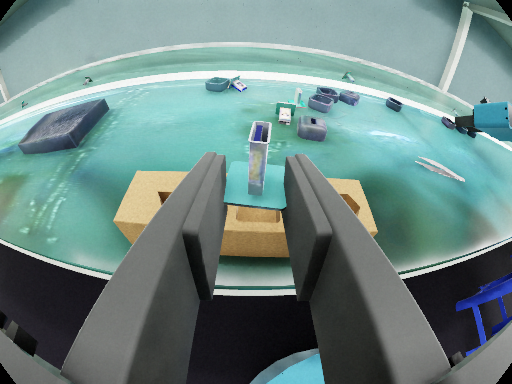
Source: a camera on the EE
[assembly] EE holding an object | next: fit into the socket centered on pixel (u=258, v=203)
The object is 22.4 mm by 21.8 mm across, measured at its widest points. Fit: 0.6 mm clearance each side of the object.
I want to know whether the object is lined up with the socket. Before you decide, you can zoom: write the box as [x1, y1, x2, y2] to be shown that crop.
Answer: [130, 60, 430, 360]
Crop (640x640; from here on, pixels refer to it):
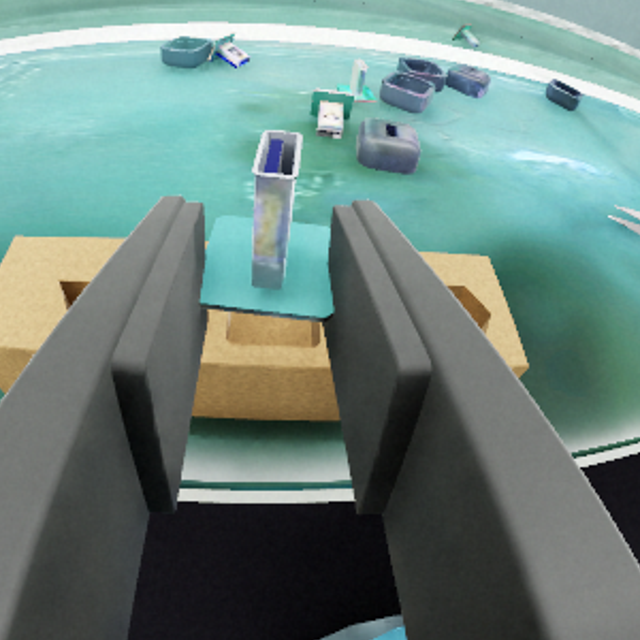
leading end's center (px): [268, 271]
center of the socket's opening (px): [273, 307]
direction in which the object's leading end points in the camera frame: [-0.05, 0.71, 0.70]
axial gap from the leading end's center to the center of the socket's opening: 34.1 mm
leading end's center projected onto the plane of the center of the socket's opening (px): [260, 371]
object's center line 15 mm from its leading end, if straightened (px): [273, 202]
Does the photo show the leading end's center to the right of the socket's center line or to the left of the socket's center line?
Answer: left
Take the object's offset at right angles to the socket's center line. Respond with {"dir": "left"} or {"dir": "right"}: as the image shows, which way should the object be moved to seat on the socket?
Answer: {"dir": "right"}
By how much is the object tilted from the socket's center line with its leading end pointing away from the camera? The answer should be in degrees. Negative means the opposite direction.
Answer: -4
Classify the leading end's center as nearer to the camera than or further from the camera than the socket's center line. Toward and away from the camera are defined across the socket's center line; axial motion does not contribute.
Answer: nearer
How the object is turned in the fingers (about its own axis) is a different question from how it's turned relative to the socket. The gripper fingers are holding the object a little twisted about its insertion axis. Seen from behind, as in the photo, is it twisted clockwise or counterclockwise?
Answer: Clockwise
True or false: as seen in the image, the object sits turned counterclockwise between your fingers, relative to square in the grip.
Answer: False
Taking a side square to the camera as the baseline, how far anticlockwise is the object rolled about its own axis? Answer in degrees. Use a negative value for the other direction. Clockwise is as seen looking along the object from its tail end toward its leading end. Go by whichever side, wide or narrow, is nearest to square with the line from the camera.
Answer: -3
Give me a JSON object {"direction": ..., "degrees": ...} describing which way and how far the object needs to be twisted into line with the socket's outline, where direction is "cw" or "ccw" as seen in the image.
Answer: {"direction": "ccw", "degrees": 6}
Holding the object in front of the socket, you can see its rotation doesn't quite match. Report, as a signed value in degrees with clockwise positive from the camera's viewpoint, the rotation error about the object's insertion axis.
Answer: +6 degrees
